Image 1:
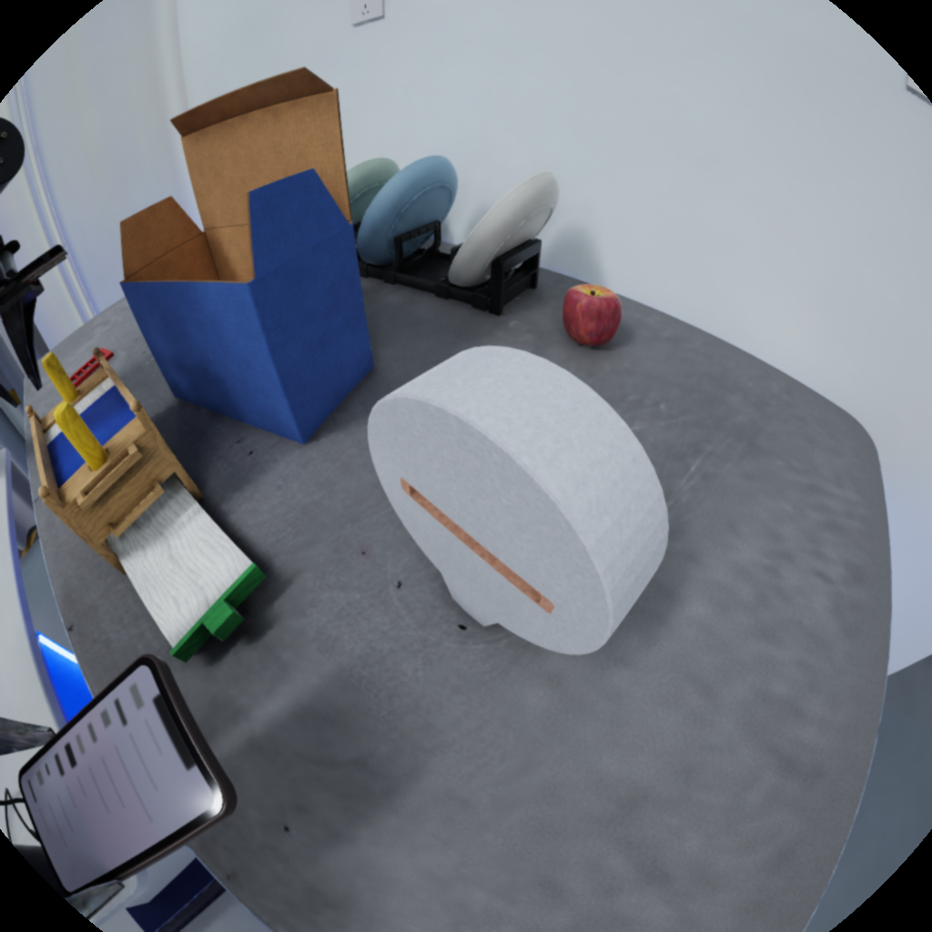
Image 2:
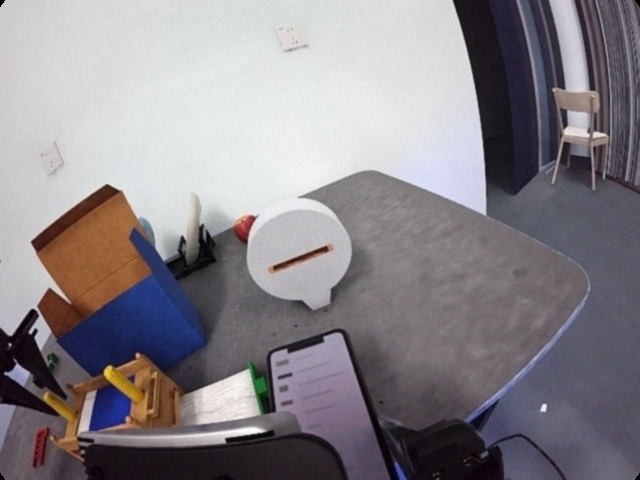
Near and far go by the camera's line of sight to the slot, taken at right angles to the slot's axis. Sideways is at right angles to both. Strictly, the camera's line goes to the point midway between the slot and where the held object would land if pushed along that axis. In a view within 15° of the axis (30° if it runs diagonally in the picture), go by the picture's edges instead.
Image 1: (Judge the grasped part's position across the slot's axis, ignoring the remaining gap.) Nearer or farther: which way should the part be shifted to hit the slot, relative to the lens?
Nearer
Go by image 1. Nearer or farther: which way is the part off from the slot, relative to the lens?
Farther
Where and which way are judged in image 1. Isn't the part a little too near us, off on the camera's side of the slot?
No
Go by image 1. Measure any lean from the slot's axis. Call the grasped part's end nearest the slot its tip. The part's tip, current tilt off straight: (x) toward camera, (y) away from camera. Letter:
x
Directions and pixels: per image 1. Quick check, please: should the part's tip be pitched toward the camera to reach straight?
No
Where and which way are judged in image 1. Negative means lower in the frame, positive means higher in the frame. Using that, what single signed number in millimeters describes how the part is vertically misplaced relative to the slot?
+15.1 mm
